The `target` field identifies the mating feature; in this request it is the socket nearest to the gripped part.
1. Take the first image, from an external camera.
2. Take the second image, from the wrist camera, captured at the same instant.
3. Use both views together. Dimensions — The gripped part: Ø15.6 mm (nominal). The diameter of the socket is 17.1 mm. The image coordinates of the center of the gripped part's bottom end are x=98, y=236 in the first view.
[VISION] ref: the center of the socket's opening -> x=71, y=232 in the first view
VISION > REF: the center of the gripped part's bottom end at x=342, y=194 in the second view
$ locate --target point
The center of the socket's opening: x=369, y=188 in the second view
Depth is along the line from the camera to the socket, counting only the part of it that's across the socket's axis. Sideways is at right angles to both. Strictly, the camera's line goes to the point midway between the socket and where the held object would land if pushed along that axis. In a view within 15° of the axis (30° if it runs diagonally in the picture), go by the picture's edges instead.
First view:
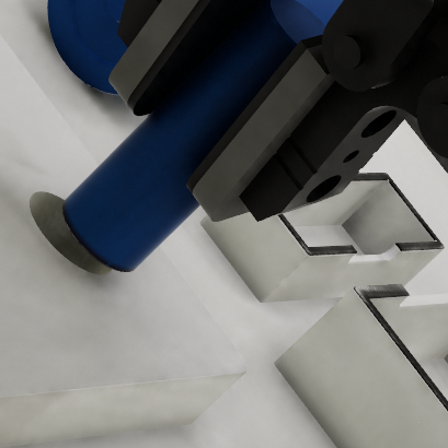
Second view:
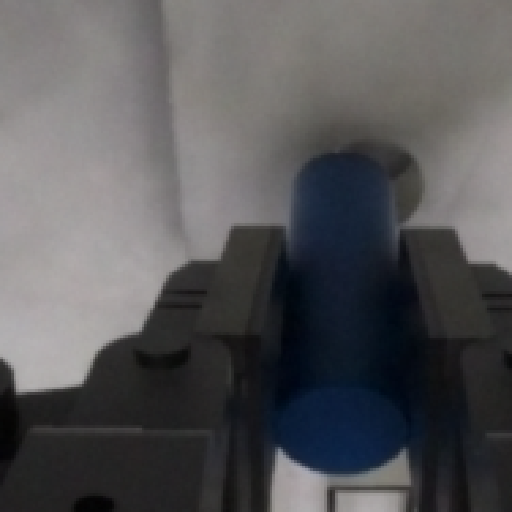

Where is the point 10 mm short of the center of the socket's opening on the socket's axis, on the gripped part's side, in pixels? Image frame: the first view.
x=112, y=191

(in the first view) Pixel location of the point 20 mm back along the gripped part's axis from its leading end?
x=181, y=153

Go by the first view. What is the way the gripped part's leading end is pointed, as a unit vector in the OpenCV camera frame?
[-0.63, 0.64, 0.43]

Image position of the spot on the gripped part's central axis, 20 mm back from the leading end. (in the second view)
x=342, y=274

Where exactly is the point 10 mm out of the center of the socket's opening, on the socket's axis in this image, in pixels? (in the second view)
x=371, y=225

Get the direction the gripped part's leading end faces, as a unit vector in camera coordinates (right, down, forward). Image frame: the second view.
[0.03, -0.58, 0.82]

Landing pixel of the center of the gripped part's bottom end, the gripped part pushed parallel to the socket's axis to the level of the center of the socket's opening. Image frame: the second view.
x=342, y=179

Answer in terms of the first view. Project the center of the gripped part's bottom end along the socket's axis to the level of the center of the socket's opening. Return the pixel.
x=81, y=252

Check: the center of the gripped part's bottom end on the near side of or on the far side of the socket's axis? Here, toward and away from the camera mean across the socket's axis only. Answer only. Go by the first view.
Near side

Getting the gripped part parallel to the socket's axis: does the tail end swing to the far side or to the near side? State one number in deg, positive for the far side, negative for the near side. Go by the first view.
1
